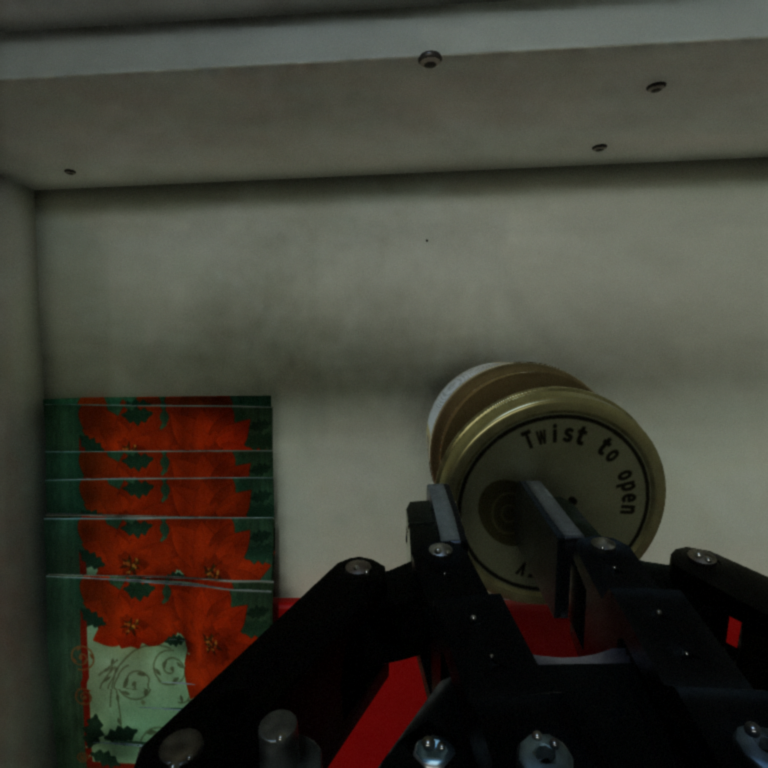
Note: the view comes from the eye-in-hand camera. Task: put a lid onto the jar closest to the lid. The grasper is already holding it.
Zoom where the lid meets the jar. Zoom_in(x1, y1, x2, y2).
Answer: zoom_in(270, 210, 710, 650)
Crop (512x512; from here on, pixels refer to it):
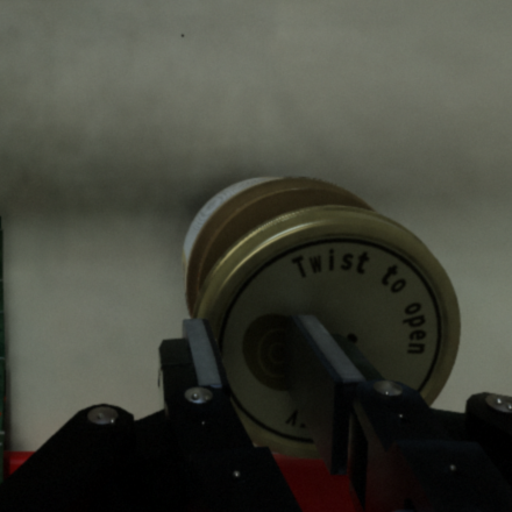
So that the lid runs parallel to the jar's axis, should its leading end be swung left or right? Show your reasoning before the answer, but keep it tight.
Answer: Leading end at [319, 330]
10 mm back along its center line: [332, 347]
If it were straight, that would be at [329, 340]
The difference has a component of 3.6 px right
At about 3.85 px/mm, that's 3.6 / 3.85 = 0.9 mm
Its rear end leans asin(0.9 / 10) = 5° that way, so its leading end points left
=> Right
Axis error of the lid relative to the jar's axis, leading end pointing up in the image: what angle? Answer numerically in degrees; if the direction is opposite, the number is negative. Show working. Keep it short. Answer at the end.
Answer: Leading end at [319, 330]
10 mm back along its center line: [332, 347]
If it were straight, that would be at [329, 340]
The difference has a component of 8.1 px down in the image
At about 3.75 px/mm, that's 8.1 / 3.75 = 2.2 mm
Its rear end leans asin(2.2 / 10) = 13° that way, so its leading end points up in the image
=> +13
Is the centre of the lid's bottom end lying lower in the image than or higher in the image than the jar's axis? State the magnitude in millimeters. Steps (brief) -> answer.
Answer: Leading end at [319, 330], jar at [306, 295]
Gap along the axis ≈ 18.0 mm
Pushed straight on, it lands at [305, 316]
Its miss has a component of 20.8 px down in the image
Scale that way ≈ 3.22 px/mm
Offset = 20.8 / 3.22 = 6.5 mm
=> Lower, 6.5 mm
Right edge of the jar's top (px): [417, 297]
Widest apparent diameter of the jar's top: 220 px
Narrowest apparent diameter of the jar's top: 210 px
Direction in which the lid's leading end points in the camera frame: [-0.04, -0.25, 0.97]
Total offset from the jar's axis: 6.5 mm
